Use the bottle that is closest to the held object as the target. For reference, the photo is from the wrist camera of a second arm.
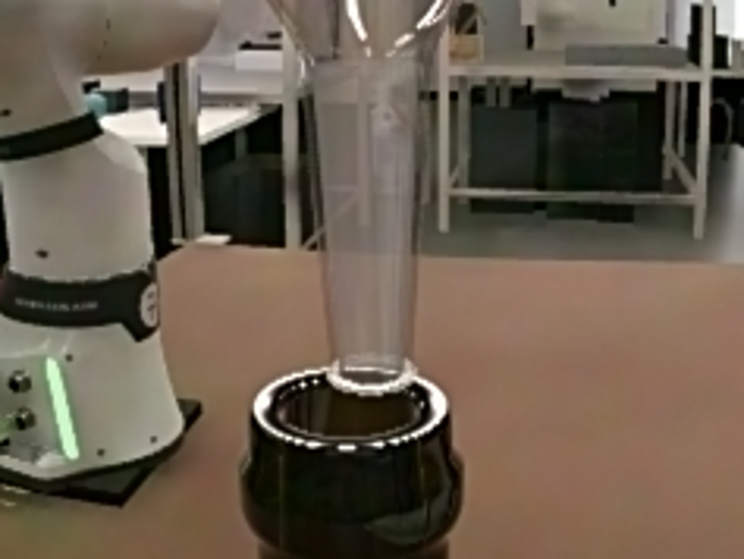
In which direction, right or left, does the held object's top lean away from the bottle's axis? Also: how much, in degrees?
0 degrees

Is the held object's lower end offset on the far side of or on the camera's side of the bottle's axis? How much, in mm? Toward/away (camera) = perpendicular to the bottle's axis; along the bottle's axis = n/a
3.7 mm to the camera's side

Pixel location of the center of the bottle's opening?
(349, 404)

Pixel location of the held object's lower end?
(371, 378)

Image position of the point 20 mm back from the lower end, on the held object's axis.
(368, 238)

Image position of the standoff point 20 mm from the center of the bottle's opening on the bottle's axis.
(345, 270)

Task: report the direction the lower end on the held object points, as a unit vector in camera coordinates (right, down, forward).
[0.00, 0.99, 0.17]

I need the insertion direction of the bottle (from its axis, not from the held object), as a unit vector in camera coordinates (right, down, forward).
[0.00, 0.99, 0.16]

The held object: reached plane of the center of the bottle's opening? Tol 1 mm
No

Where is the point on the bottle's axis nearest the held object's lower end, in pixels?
(348, 369)

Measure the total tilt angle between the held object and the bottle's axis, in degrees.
1
